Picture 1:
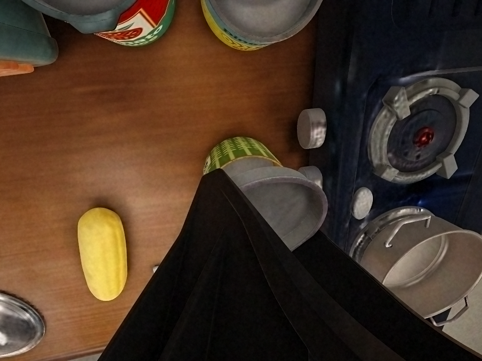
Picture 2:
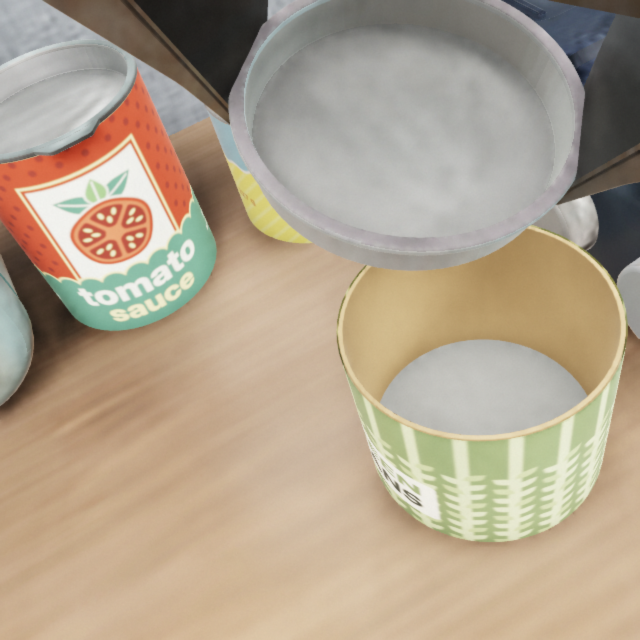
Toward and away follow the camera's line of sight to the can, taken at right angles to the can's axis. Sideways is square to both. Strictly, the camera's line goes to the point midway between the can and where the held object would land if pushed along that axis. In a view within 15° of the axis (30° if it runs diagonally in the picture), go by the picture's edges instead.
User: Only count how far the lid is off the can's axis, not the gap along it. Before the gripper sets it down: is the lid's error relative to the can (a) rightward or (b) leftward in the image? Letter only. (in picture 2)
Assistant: b
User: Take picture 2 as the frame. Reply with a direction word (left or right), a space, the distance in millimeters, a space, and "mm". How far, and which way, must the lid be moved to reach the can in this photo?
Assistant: right 11.4 mm
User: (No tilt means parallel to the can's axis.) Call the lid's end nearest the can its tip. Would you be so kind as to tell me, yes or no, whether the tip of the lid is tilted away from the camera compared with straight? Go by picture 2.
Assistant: Yes
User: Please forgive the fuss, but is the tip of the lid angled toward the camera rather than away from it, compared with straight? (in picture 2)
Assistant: No
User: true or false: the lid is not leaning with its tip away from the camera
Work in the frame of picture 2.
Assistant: false
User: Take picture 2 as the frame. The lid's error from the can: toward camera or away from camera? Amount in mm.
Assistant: Away from camera, 11.0 mm.
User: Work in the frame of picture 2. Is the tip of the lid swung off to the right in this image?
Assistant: No.
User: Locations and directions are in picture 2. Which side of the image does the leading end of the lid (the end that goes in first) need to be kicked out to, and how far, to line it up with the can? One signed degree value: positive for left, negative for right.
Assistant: -13°
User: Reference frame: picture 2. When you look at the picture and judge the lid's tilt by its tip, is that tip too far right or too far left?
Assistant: The tip is too far left.
